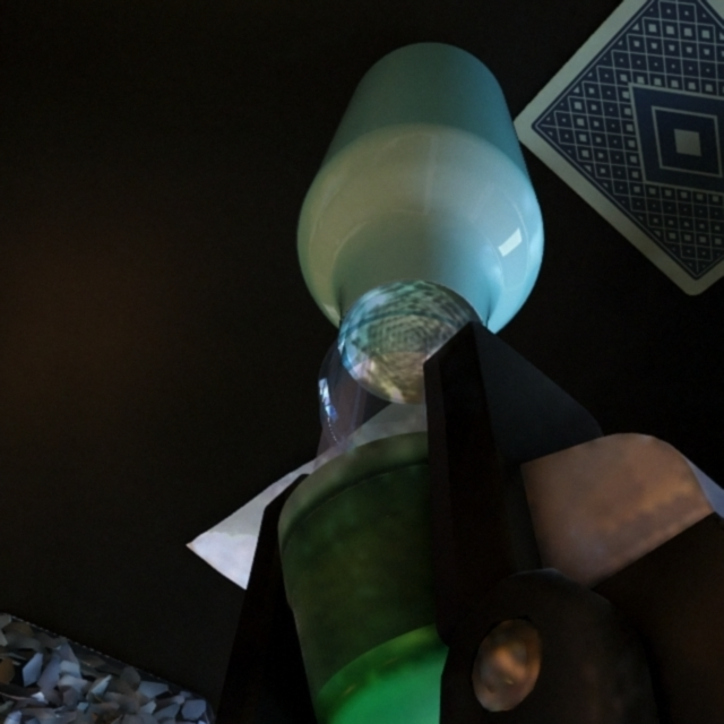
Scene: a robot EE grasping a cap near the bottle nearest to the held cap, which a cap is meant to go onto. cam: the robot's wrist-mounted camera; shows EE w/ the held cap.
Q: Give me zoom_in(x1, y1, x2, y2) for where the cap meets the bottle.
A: zoom_in(50, 280, 490, 720)
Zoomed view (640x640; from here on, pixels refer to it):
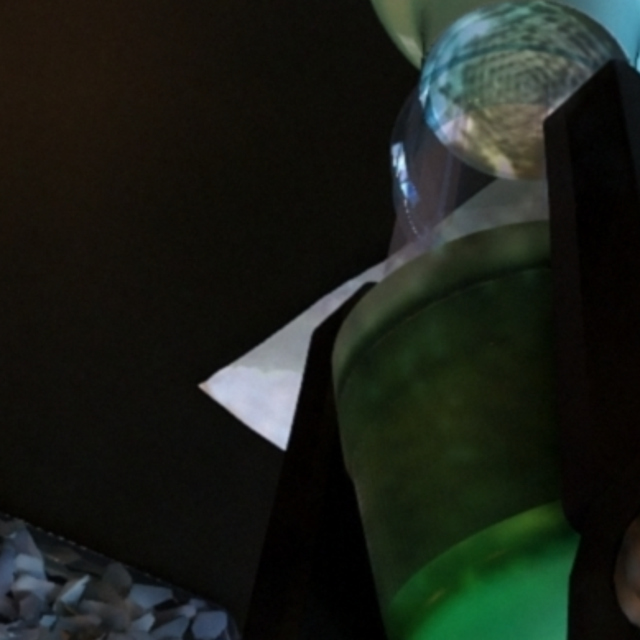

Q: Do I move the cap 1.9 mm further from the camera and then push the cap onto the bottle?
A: No. Swing the cap's tail end 19 degrees to the left and 11 degrees nearer to the camera, pivoting on its leading end. Then make that move, and guide it straight on.

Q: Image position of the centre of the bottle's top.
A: (511,302)

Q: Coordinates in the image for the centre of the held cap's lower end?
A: (502,331)

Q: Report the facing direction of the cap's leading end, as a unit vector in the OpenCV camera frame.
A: [-0.23, -0.68, 0.69]

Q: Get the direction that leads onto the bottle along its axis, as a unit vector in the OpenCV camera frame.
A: [0.10, -0.54, 0.83]

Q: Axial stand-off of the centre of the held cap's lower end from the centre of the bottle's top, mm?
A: 5.2 mm

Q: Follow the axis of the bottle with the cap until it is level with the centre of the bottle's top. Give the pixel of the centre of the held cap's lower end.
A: (506,284)
